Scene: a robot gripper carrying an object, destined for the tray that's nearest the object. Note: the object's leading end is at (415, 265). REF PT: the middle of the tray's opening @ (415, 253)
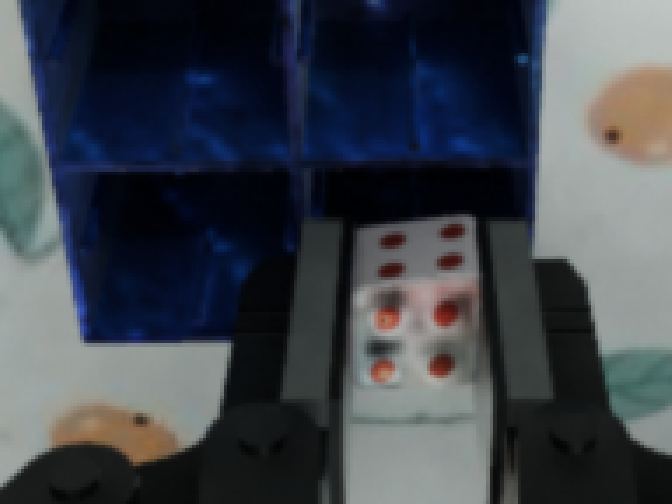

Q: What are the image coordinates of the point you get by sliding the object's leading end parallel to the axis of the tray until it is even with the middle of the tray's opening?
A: (414, 252)

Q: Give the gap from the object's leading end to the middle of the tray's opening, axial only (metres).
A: 0.0026 m

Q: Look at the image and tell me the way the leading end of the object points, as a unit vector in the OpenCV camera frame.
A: [-0.06, -0.42, 0.91]

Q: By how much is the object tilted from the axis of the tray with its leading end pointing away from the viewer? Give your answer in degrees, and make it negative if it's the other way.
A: 9.0

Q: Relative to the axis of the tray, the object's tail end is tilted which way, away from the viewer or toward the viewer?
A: toward

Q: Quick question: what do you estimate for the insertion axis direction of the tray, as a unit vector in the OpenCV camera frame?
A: [-0.06, -0.55, 0.83]

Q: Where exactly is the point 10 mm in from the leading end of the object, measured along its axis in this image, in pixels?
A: (416, 307)

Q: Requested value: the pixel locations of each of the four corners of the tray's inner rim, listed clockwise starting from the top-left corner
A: (302, 169), (527, 166), (518, 330), (310, 335)

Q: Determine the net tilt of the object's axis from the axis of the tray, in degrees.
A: 9.0 degrees
